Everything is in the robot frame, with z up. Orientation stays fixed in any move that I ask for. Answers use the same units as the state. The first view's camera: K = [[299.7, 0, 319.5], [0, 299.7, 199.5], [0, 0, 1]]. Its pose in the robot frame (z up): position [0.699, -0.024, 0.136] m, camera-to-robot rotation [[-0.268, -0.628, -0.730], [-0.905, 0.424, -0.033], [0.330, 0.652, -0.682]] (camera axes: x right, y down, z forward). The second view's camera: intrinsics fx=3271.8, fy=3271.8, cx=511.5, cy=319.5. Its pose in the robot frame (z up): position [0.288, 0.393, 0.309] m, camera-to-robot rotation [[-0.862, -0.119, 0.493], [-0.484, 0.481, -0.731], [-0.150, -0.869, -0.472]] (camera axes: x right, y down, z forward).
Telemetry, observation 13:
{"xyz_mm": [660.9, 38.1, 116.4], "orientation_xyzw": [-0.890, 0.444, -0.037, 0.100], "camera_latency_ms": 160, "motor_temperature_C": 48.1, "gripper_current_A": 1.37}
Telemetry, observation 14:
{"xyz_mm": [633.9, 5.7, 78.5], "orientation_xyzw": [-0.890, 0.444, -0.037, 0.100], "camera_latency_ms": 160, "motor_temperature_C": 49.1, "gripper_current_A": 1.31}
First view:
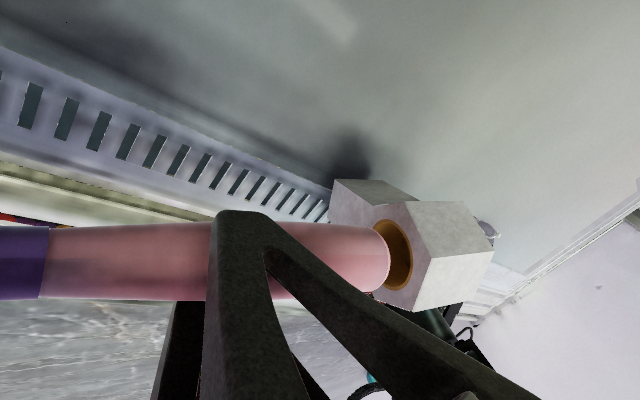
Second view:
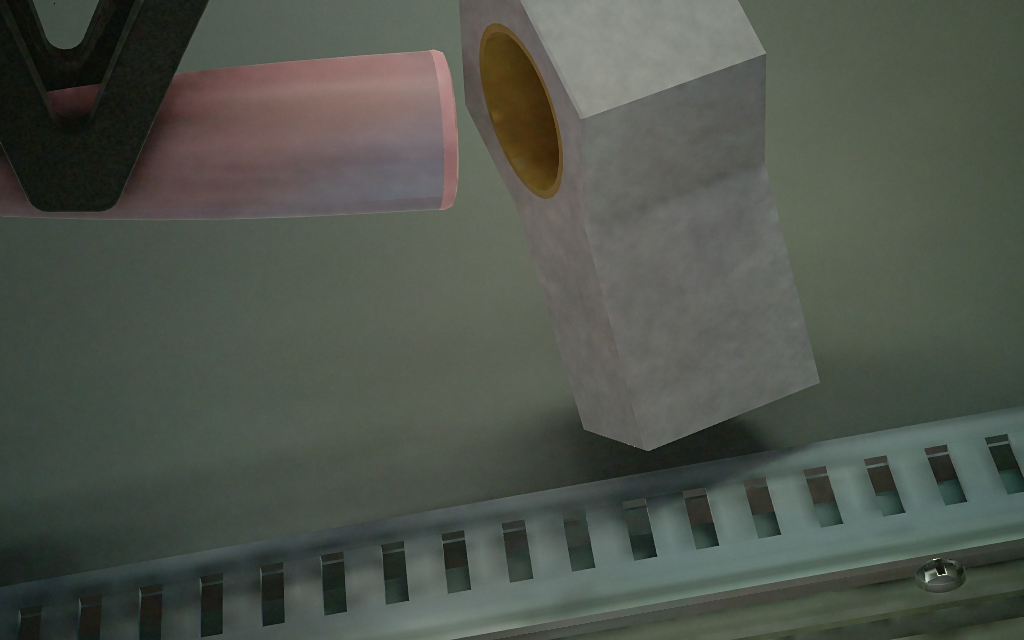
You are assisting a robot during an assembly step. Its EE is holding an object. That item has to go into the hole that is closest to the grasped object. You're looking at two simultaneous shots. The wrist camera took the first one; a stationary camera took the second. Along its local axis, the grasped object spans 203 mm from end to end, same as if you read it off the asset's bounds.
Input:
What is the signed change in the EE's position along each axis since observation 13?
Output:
[-27.0, -32.4, -37.9]
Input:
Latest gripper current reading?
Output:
1.31 A
